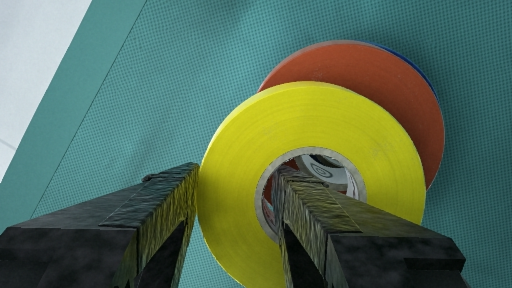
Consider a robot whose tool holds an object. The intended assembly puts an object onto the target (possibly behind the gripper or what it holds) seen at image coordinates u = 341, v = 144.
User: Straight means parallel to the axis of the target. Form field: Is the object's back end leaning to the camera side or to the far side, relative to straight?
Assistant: The back end leans 4° to the camera side.
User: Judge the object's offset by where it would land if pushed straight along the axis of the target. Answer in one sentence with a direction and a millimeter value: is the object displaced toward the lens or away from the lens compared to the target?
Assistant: It is displaced 11.3 mm away from the lens.
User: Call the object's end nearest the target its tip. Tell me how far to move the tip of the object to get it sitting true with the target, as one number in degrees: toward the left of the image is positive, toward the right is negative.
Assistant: -6°
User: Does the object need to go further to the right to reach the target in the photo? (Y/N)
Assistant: Y
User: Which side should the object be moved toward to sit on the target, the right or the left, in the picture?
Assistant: right
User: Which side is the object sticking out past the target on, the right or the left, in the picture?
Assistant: left
